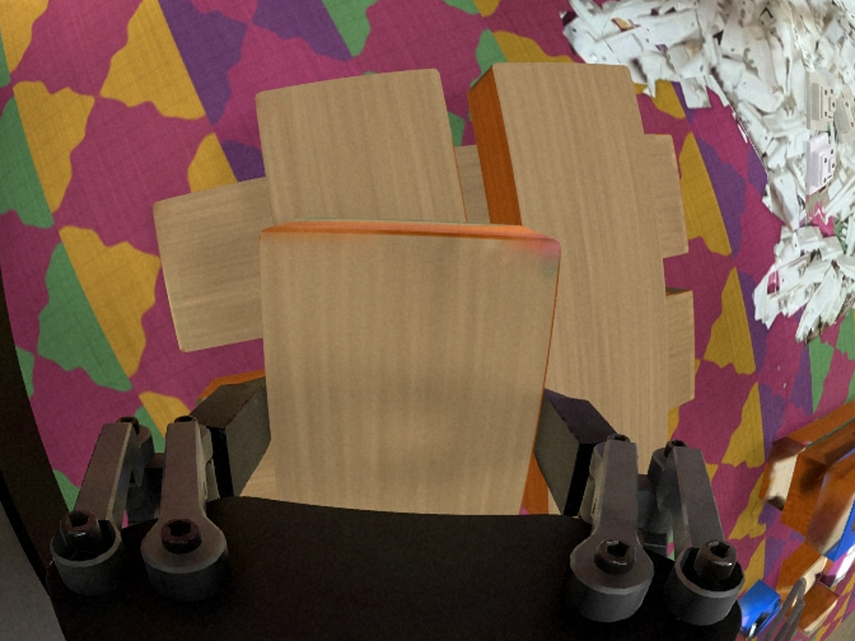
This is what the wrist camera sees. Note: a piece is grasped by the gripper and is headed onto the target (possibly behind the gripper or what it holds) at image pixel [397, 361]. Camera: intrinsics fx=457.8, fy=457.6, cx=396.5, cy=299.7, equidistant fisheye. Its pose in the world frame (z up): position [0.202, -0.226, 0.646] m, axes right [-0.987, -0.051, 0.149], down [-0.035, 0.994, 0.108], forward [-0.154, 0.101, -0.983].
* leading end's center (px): [405, 375]
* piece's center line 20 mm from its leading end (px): [404, 400]
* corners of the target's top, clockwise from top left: [252, 92], [439, 66], [508, 558], [361, 595]
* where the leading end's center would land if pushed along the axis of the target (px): [395, 360]
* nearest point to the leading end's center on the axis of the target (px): [407, 377]
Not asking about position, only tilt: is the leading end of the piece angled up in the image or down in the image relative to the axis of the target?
up
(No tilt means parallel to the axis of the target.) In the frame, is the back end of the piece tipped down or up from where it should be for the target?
down
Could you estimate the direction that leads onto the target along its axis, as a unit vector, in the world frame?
[0.00, 0.00, -1.00]
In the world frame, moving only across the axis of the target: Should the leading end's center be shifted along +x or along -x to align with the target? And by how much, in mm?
1 mm -x
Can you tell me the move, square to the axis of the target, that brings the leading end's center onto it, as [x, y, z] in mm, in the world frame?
[-0.5, 0.8, 0.0]
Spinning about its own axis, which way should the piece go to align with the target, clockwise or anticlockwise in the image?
It should go anticlockwise.
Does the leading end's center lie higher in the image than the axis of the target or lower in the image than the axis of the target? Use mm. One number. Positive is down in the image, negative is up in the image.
-1
